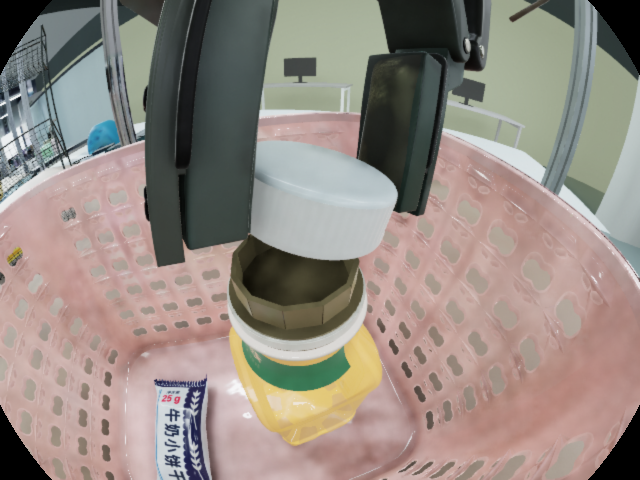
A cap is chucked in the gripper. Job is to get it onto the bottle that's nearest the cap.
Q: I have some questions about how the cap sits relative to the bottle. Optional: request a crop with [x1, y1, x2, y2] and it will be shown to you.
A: [170, 90, 440, 360]
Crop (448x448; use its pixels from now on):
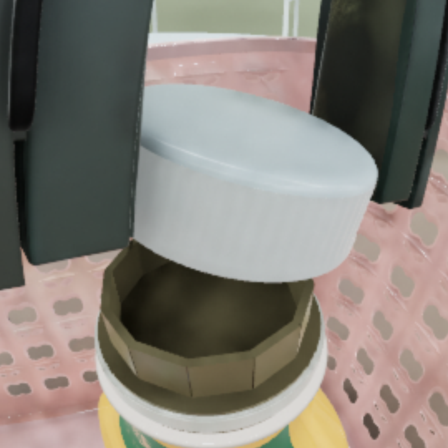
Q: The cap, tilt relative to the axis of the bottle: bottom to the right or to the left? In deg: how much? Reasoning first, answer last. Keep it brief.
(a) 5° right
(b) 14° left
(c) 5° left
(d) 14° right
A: Bottom at (230, 200)
10 mm back along its center line: (247, 139)
If it were straight, that would be at (229, 139)
The difference has a component of 17.7 px to the right
At about 7.13 px/mm, that's 17.7 / 7.13 = 2.5 mm
Its top leans asin(2.5 / 10) = 14° that way, so its bottom points to the left
Answer: b
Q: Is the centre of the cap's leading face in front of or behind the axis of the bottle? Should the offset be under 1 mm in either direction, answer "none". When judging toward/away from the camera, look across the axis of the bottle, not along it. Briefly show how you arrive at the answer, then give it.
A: Bottom at (230, 200), bottle at (205, 277)
Gap along the axis ≈ 9.7 mm
Pushed straight on, it lands at (231, 249)
Its miss has a component of 26.8 px away from the viewer
Scale that way ≈ 4.11 px/mm
Offset = 26.8 / 4.11 = 6.5 mm
Answer: Behind
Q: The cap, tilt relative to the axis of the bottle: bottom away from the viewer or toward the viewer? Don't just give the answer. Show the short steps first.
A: If it were straight, the cap would be seen about 58° from end-on
It's seen about 63° from end-on
Its top leans 63 - 58 = 5° away from the viewer, so its bottom points toward the viewer
Answer: Toward
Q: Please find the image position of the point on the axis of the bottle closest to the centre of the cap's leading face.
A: (201, 226)
